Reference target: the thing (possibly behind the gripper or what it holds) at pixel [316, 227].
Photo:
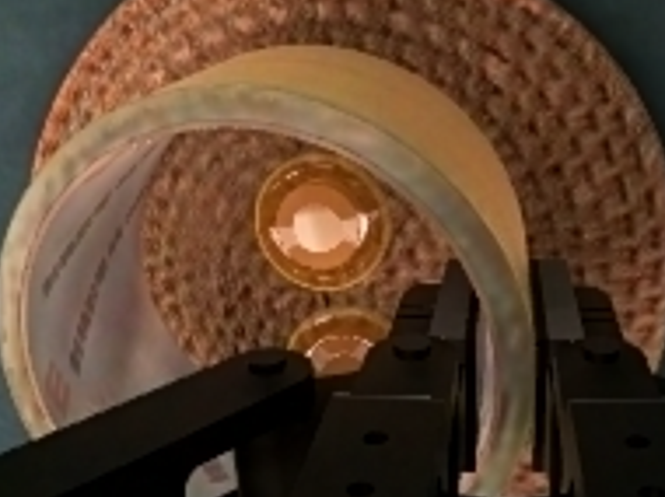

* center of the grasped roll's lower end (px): [311, 259]
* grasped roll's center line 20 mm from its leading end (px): [290, 295]
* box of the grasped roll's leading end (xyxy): [115, 45, 524, 443]
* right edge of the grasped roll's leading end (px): [526, 258]
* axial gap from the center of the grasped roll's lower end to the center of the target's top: 5 mm
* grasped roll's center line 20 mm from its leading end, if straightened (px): [282, 290]
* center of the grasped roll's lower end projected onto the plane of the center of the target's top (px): [318, 253]

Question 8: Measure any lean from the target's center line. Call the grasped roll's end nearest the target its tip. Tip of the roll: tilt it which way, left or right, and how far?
4° to the right

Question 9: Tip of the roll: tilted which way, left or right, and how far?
4° to the left

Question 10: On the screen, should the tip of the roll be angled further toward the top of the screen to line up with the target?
No

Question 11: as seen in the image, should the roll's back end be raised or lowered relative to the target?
it should be raised.

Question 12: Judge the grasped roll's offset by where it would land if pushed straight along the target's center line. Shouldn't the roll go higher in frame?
Yes
